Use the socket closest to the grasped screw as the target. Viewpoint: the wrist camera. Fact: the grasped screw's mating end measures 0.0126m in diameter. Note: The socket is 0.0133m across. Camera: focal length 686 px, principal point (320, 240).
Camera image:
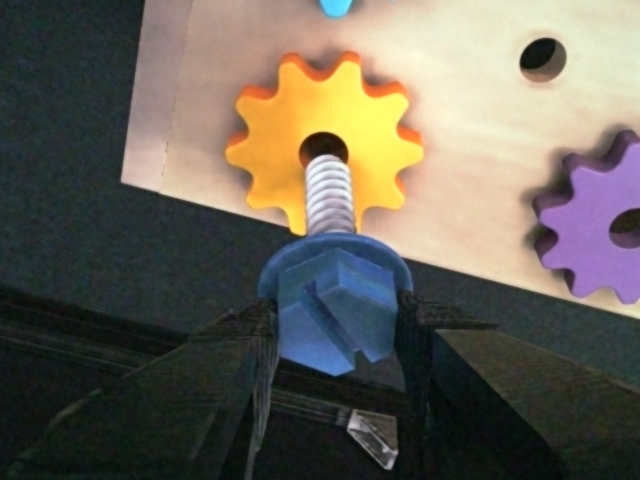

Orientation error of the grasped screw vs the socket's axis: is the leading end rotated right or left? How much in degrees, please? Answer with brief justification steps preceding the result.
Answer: Leading end at (325, 171)
50 mm back along its center line: (332, 302)
If it were straight, that would be at (315, 276)
The difference has a component of 19.5 px right
At about 4.7 px/mm, that's 19.5 / 4.7 = 4.1 mm
Its tail end leans asin(4.1 / 50) = 5° that way, so its leading end points left
Answer: 5° left
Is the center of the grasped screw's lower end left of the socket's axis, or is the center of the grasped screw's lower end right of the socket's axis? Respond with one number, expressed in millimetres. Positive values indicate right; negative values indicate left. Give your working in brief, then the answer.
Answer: Leading end at (325, 171), socket at (323, 155)
Gap along the axis ≈ 1.3 mm
Pushed straight in, it lands at (325, 169)
Its miss has a component of 3.2 px right
Scale that way ≈ 3.68 px/mm
Offset = 3.2 / 3.68 = 0.9 mm
Answer: 0.9
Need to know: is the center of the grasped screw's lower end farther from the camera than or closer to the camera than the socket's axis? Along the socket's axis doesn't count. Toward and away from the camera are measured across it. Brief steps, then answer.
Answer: Leading end at (325, 171), socket at (323, 155)
Gap along the axis ≈ 1.3 mm
Pushed straight in, it lands at (325, 169)
Its miss has a component of 13.6 px farther from the camera
Scale that way ≈ 3.35 px/mm
Offset = 13.6 / 3.35 = 4.1 mm
Answer: Farther
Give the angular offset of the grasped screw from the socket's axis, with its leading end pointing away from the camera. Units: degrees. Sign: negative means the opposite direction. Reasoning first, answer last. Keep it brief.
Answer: Leading end at (325, 171)
50 mm back along its center line: (332, 302)
If it were straight, that would be at (315, 276)
The difference has a component of 26.7 px farther from the camera
At about 3.81 px/mm, that's 26.7 / 3.81 = 7.0 mm
Its tail end leans asin(7.0 / 50) = 8° that way, so its leading end points closer to the camera
Answer: -8
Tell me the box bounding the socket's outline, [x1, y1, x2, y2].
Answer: [298, 131, 348, 177]
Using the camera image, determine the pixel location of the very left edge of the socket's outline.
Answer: (298, 152)
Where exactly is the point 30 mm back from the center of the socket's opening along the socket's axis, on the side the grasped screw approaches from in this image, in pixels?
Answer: (318, 209)
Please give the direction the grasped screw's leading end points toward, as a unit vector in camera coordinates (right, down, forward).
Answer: [-0.03, -0.65, 0.76]
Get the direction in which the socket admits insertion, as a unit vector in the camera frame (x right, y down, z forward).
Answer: [0.05, -0.53, 0.85]
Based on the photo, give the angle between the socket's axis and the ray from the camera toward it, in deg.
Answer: 25
